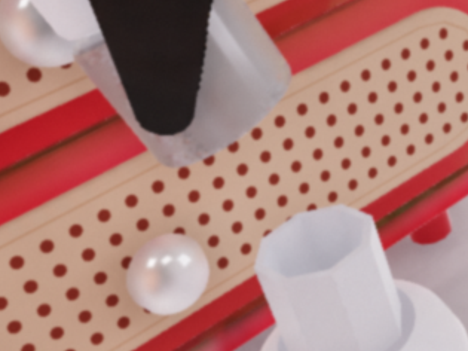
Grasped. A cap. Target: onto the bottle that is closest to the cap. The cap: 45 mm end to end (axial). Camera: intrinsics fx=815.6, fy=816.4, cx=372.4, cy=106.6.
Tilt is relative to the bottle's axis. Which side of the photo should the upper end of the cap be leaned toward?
The right.
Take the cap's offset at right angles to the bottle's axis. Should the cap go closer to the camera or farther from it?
Closer
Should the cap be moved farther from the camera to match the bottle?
No
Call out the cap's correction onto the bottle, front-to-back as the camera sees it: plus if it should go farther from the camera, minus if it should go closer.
-9 mm
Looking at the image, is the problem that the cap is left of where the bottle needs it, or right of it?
It's left of it.
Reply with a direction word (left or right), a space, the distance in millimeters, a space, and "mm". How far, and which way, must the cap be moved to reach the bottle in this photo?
right 6 mm
